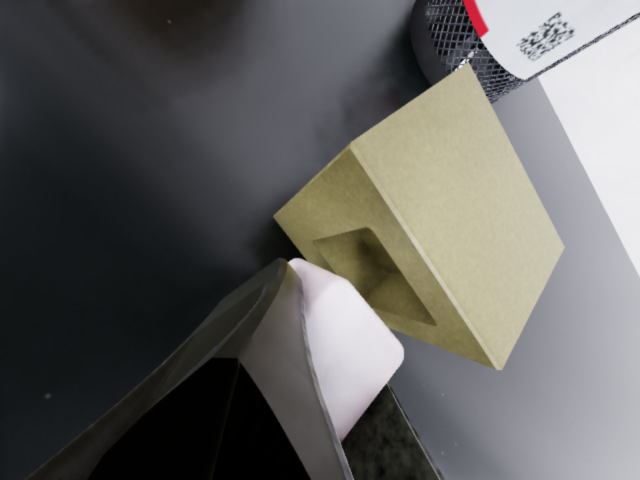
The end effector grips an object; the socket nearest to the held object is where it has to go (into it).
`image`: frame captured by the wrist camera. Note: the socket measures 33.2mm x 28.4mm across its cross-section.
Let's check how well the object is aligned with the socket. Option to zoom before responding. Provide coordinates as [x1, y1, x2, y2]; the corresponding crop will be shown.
[250, 100, 520, 370]
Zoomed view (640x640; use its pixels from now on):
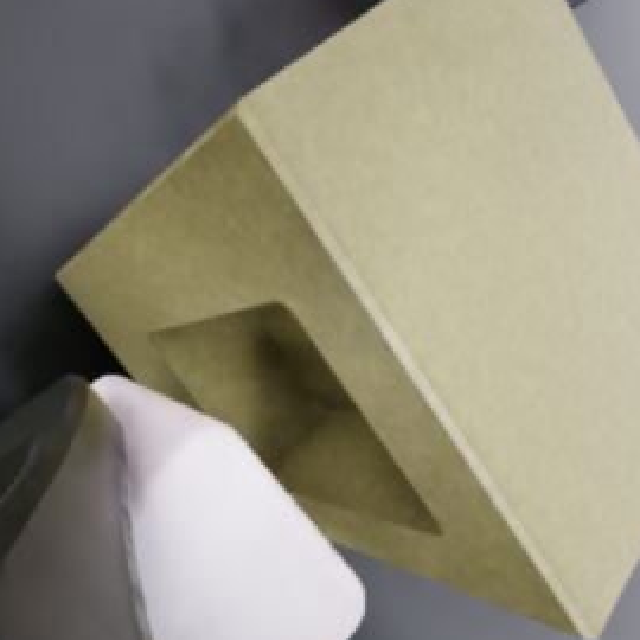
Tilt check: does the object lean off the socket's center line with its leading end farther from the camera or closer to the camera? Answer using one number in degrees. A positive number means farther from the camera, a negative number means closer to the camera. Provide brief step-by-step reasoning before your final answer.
If it were straight, the object would be seen about 74° from end-on
It's seen about 82° from end-on
Its back end leans 82 - 74 = 8° farther from the camera, so its leading end points closer to the camera
Answer: -8
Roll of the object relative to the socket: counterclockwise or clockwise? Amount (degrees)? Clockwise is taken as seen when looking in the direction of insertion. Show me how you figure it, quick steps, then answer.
Across its leading end, its midline runs from (155, 383) to (284, 532)
Matched to the socket, that would run from (151, 382) to (290, 536)
So it's rolled about 6° clockwise
Answer: 6° clockwise
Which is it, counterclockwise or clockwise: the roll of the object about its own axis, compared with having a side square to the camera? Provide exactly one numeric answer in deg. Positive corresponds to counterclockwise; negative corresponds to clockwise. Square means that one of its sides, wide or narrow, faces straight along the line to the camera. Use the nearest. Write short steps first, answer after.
Across its leading end, its midline runs from (155, 383) to (284, 532)
Square to the camera, that would run from (145, 386) to (310, 546)
So it's rolled about 32° clockwise
Answer: -32
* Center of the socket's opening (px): (267, 416)
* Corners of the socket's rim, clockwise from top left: (145, 334), (283, 299), (450, 540), (257, 483)
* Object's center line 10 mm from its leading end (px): (161, 529)
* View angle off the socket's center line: 67°
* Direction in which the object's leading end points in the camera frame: [0.70, -0.67, 0.24]
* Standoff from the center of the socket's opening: 7.7 mm
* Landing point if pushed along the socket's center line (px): (267, 417)
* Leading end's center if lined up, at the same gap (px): (223, 461)
